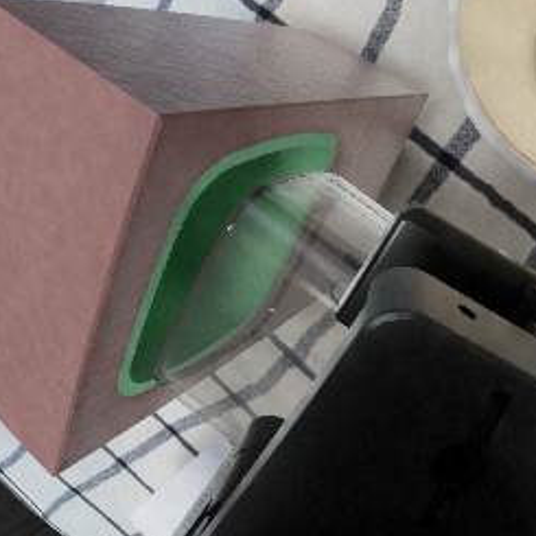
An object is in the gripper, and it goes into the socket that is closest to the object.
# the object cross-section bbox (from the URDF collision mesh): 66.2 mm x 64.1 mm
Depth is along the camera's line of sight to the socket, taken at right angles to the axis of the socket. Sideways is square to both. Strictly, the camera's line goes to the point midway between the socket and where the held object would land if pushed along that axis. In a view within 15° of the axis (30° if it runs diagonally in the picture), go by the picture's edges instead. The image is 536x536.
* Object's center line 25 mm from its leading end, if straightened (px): (325, 327)
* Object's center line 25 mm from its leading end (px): (324, 329)
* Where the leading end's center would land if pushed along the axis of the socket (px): (243, 268)
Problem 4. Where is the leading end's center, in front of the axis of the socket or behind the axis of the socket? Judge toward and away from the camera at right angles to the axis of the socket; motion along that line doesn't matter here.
Behind
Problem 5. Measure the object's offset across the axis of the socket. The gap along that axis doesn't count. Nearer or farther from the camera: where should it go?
nearer
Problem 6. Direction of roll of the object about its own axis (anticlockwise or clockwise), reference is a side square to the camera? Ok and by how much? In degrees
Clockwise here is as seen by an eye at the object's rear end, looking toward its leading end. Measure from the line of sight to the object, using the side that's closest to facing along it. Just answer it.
Anticlockwise, 26.5 deg
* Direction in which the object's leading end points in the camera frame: [-0.79, -0.53, 0.32]
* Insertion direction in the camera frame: [-0.80, -0.51, 0.32]
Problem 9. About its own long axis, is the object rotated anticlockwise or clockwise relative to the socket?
Clockwise
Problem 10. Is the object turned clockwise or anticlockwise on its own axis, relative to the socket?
Clockwise
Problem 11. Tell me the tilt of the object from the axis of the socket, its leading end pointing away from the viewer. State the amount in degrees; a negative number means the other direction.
-0.4
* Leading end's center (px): (252, 274)
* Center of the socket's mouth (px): (235, 262)
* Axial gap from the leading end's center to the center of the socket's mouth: 3 mm
